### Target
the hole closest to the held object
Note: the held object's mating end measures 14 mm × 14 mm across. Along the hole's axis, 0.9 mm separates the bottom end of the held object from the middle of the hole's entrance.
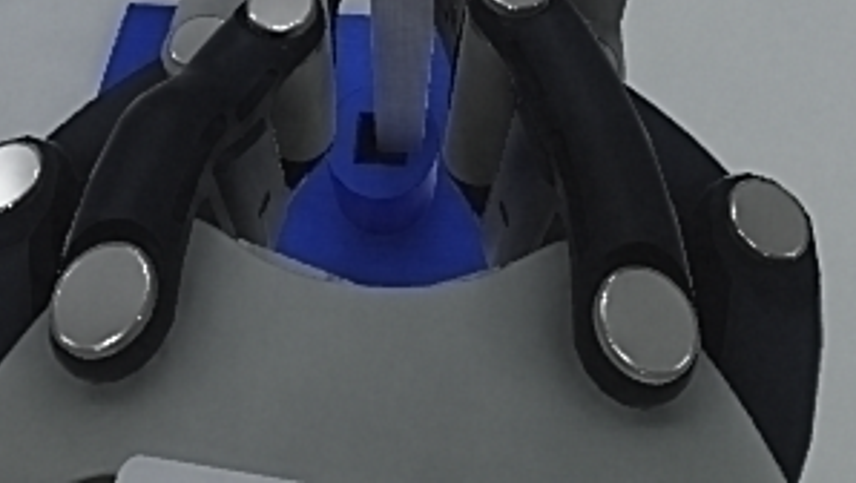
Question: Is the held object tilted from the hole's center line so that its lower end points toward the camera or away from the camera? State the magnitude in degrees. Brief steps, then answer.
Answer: If it were straight, the held object would be seen about 21° from end-on
It's seen about 19° from end-on
Its upper end leans 21 - 19 = 2° toward the camera, so its lower end points away from the camera
So: Away, 2°
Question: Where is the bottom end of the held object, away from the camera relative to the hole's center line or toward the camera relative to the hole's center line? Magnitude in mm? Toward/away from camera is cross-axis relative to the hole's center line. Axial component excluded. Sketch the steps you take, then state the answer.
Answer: Lower end at (400, 129), hole at (381, 138)
Gap along the axis ≈ 0.9 mm
Pushed straight in, it lands at (400, 130)
Its miss has a component of 6.6 px away from the camera
Scale that way ≈ 3.19 px/mm
Offset = 6.6 / 3.19 = 2.1 mm
So: Away, 2.1 mm
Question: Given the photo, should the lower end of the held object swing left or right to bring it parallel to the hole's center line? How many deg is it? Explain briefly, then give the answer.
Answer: Lower end at (400, 129)
50 mm back along its center line: (402, 63)
If it were straight, that would be at (399, 58)
The difference has a component of 2.6 px right
At about 3.82 px/mm, that's 2.6 / 3.82 = 0.7 mm
Its upper end leans asin(0.7 / 50) = 1° that way, so its lower end points left
So: Right, 1°
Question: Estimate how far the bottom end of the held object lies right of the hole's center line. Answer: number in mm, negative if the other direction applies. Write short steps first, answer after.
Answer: Lower end at (400, 129), hole at (381, 138)
Gap along the axis ≈ 0.9 mm
Pushed straight in, it lands at (400, 130)
Its miss has a component of 18.6 px right
Scale that way ≈ 3.19 px/mm
Offset = 18.6 / 3.19 = 5.8 mm
So: 5.8
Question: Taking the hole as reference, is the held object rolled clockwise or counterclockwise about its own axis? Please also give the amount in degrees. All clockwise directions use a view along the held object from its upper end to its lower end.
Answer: Counterclockwise, 1°
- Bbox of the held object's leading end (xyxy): [376, 106, 422, 153]
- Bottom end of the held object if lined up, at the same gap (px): (381, 137)
